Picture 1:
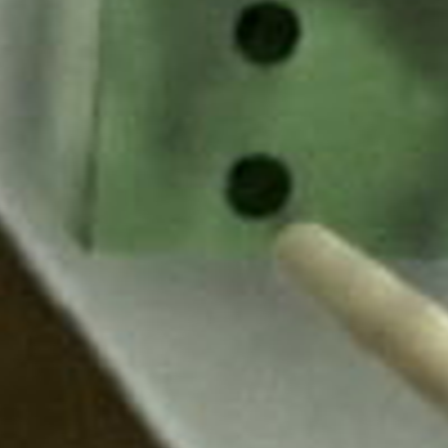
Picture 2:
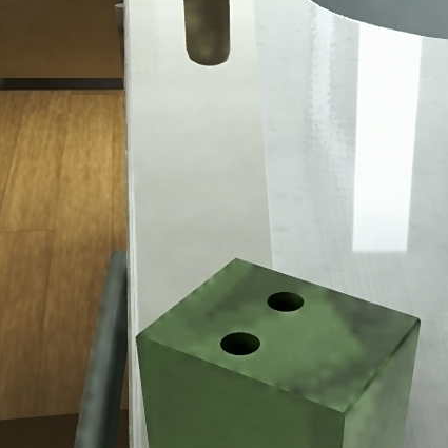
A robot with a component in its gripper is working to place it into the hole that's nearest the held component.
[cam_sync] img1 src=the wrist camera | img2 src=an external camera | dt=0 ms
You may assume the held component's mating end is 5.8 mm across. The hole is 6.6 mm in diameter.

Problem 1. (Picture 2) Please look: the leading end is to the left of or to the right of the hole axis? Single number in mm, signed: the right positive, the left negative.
-3
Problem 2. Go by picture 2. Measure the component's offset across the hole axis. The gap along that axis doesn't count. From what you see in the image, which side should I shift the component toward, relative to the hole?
The right
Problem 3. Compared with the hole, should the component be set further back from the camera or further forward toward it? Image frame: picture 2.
Further forward
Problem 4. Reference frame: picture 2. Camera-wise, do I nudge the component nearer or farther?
nearer
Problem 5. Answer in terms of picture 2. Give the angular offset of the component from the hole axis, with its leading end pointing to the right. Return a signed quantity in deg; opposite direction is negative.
-1
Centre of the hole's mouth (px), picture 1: x=258, y=186
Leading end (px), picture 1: x=301, y=253
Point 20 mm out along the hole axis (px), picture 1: x=293, y=212
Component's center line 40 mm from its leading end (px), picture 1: x=401, y=326
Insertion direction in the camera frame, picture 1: [-0.33, -0.04, 0.94]
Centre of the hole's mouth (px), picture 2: x=240, y=343
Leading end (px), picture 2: x=208, y=61
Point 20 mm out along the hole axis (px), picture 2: x=238, y=238
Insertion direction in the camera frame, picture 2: [-0.07, 0.78, 0.63]
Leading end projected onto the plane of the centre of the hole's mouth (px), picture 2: x=219, y=337
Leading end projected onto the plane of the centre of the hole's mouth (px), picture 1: x=218, y=188
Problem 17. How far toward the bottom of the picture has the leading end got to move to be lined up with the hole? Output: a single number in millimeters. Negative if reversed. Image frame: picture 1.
0
